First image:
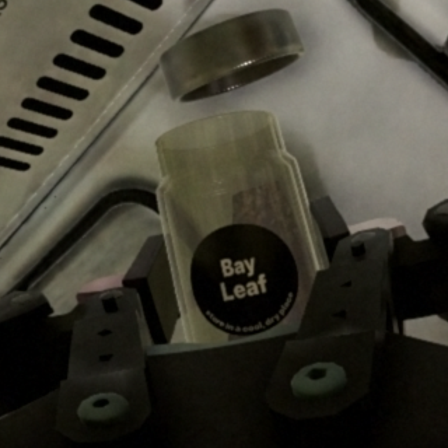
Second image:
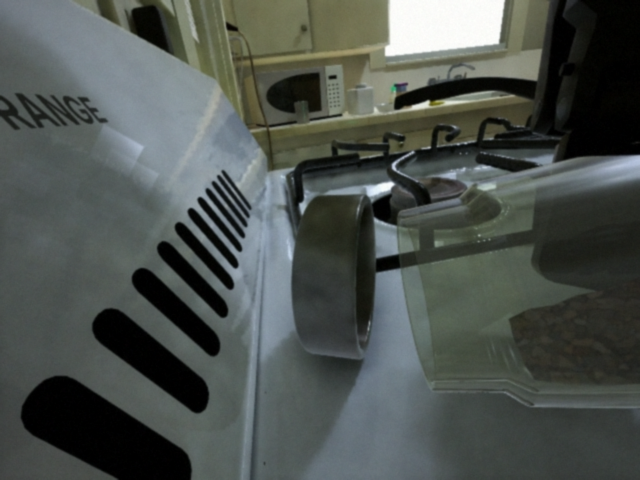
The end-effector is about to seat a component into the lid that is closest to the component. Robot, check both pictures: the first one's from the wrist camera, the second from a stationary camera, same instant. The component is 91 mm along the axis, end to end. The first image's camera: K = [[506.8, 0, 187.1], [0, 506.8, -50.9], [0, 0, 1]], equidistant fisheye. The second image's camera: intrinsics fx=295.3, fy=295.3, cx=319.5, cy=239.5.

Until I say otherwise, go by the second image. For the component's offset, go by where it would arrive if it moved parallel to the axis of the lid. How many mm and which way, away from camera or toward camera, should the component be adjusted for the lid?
12.0 mm away from the camera.
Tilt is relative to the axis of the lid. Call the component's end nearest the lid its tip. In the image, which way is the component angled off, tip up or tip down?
Tip down
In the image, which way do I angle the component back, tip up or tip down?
Tip up
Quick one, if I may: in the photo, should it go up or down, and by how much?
Up, 4.4 mm
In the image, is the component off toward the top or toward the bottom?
Bottom
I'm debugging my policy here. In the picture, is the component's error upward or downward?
Downward
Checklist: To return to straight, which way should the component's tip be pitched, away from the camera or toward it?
The tip should be pitched 7.7° toward the camera.
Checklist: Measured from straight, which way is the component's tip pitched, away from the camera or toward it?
The tip is pitched 7.7° away from the camera.
